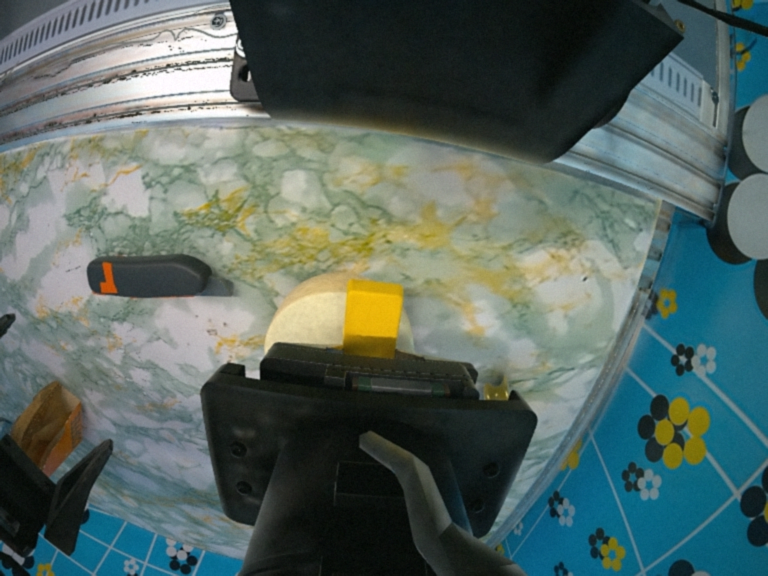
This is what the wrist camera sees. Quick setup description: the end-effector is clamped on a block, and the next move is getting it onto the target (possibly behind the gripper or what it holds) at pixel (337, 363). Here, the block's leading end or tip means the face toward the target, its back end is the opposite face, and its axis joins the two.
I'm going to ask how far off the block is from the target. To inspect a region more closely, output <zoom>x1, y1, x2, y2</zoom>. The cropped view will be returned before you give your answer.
<zoom>220, 150, 630, 560</zoom>
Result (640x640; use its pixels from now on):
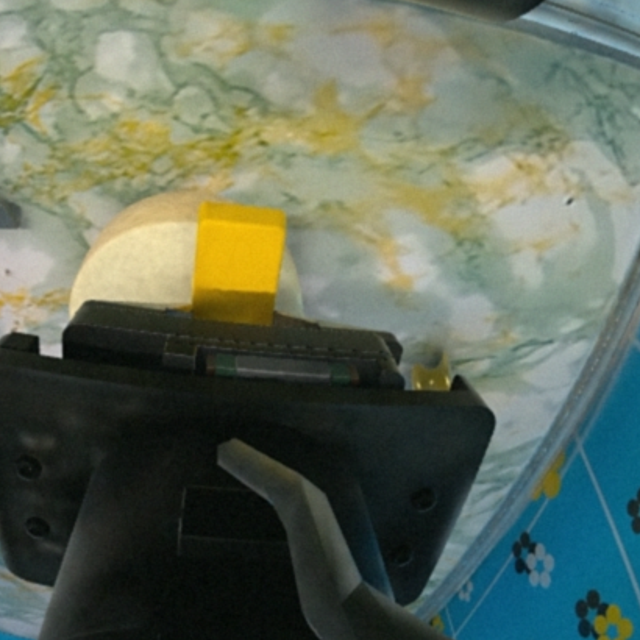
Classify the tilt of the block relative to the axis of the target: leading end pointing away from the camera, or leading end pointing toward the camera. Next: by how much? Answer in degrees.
Away, 3.2°
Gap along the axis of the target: 14.6 mm
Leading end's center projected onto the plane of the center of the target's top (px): (230, 299)
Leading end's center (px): (229, 319)
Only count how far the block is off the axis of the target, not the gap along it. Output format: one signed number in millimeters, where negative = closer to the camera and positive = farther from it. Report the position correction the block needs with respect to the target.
19.3
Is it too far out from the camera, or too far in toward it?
Too far in toward the camera, 19.3 mm.
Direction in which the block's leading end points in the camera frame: [-0.03, -0.35, 0.94]
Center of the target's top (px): (184, 332)
